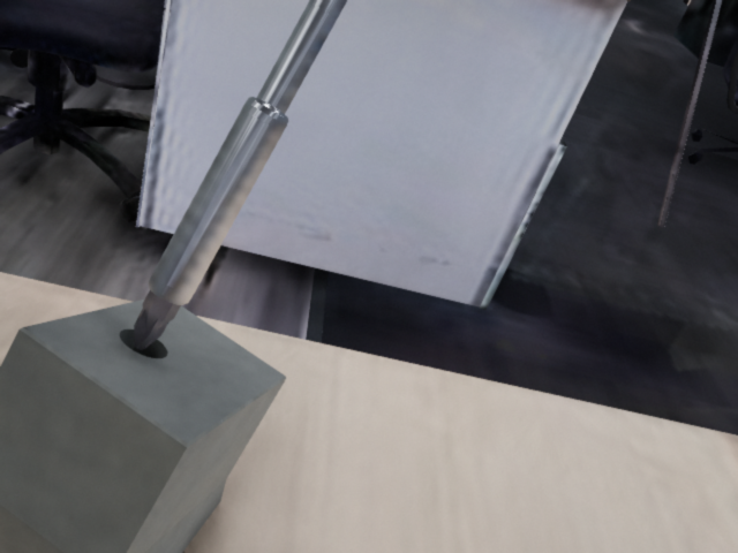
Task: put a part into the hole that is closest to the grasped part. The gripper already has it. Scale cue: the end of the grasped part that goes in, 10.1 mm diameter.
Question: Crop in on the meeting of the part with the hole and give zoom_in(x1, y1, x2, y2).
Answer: zoom_in(40, 250, 220, 430)
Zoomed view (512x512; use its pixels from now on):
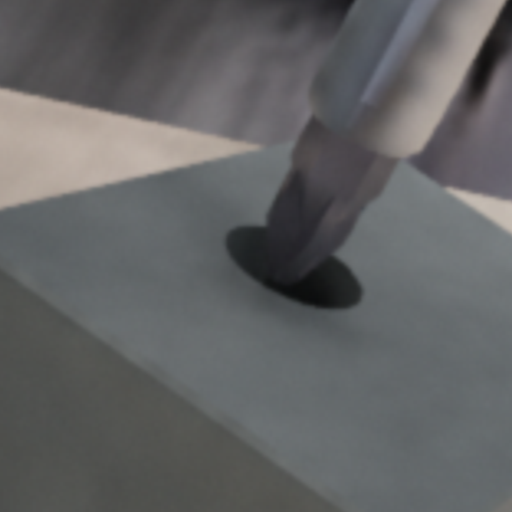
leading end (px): (279, 277)
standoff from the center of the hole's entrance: 1.3 mm
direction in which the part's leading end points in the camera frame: [-0.50, 0.86, 0.10]
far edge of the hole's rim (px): (308, 240)
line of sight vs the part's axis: 71°
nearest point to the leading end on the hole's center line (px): (302, 253)
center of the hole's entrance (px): (295, 266)
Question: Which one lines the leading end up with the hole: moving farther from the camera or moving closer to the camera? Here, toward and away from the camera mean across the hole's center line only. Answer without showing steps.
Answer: farther
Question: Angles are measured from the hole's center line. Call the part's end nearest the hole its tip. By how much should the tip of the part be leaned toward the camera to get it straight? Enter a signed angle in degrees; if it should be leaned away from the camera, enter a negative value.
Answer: -5°
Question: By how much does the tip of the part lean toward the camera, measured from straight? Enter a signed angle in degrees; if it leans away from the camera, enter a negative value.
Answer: 5°
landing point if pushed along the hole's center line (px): (272, 290)
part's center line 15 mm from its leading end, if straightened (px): (365, 119)
